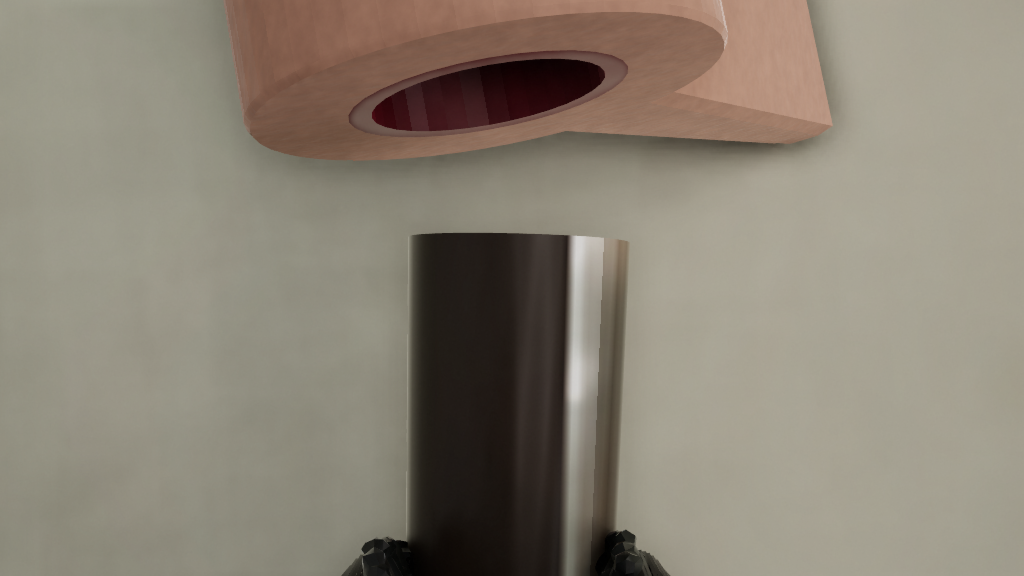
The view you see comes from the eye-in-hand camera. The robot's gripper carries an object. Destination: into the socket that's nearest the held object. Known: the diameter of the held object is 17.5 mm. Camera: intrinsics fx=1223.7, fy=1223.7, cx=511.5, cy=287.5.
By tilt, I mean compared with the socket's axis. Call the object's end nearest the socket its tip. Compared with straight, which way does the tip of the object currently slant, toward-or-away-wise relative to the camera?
Toward the camera
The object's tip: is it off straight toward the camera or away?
Toward, by 4°.
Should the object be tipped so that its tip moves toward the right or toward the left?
Its tip should move toward the left.
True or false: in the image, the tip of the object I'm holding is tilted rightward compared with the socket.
True
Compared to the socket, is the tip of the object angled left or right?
Right.
